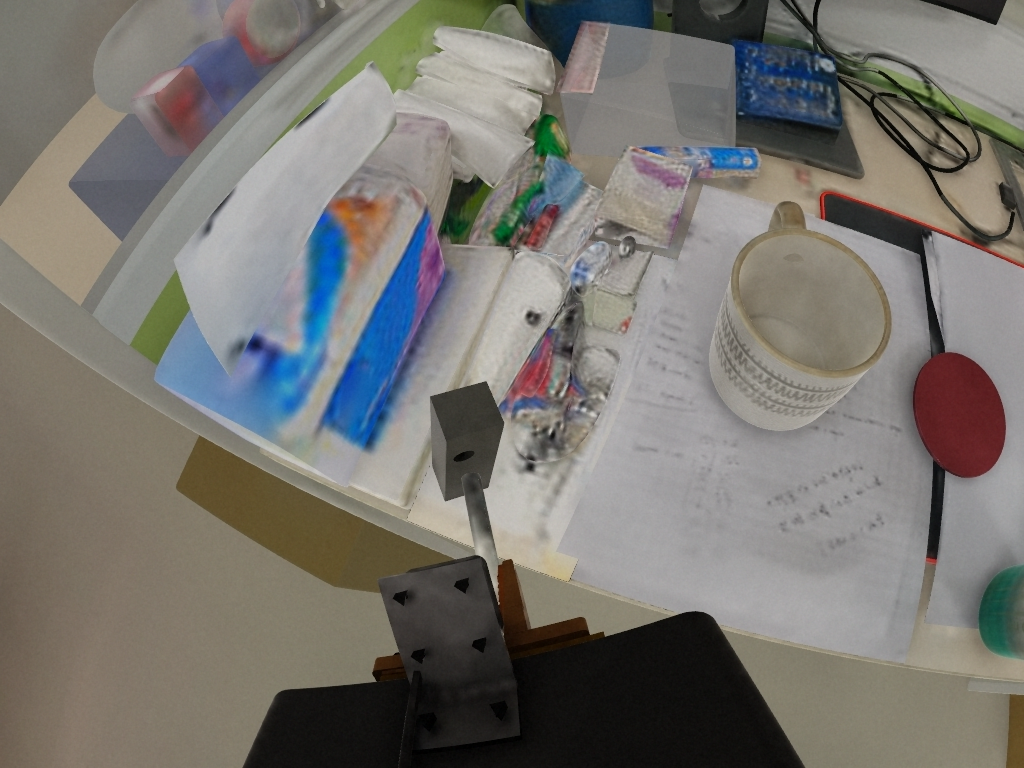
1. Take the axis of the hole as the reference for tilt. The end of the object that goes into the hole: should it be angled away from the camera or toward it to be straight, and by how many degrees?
Toward the camera, 9°
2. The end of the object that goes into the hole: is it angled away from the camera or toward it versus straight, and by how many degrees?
Away from the camera, 9°
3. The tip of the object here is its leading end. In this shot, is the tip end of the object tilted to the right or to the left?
It's tilted to the right.
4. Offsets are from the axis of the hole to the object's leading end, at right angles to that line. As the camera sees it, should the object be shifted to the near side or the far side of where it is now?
the near side
